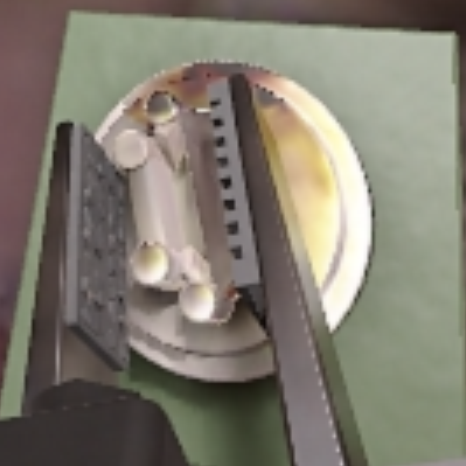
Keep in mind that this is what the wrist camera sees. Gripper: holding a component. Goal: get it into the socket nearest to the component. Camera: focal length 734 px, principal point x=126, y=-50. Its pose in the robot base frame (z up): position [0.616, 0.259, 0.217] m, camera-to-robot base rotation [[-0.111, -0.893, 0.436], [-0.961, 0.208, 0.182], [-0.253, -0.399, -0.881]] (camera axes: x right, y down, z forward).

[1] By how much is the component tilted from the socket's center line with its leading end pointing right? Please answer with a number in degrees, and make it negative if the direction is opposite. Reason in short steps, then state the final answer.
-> Leading end at x=216, y=209
20 mm back along its center line: x=193, y=198
If it were straight, that would be at x=202, y=200
The difference has a component of 8.6 px left
At about 4.85 px/mm, that's 8.6 / 4.85 = 1.8 mm
Its rear end leans asin(1.8 / 20) = 5° that way, so its leading end points right
Final answer: +5
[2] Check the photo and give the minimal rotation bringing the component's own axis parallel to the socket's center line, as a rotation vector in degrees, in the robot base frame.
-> [5, -2, 0]
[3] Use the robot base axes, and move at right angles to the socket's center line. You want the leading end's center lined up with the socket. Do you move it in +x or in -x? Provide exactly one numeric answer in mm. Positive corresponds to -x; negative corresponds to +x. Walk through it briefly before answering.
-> Move right ≈ -0.3 mm, along [-0.11, -0.99, 0.00]
Move down in the image ≈ -1.0 mm, along [-0.99, 0.11, 0.00]
x: -0.3 × -0.11 + -1.0 × -0.99 = 1.0 mm
Final answer: -1.0
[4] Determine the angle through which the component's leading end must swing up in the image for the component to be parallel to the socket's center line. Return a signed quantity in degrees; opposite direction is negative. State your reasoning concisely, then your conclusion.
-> Leading end at x=216, y=209
20 mm back along its center line: x=193, y=198
If it were straight, that would be at x=202, y=200
The difference has a component of 2.2 px up in the image
At about 5.15 px/mm, that's 2.2 / 5.15 = 0.4 mm
Its rear end leans asin(0.4 / 20) = 1° that way, so its leading end points down in the image
Final answer: +1
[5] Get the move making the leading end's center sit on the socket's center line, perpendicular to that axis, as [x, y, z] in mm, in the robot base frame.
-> [1.0, 0.1, 0.0]
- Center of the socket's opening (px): x=223, y=210
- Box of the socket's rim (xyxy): [86, 70, 375, 375]
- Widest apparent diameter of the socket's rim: 308 px
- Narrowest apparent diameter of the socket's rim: 286 px
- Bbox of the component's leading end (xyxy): [80, 66, 371, 380]
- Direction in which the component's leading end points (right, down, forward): [0.34, 0.41, 0.85]
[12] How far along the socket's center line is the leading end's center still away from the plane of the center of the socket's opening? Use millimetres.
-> Unclear from nearly end-on: about 1 to 21 mm. A look from the side would settle it.
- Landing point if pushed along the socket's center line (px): x=225, y=214
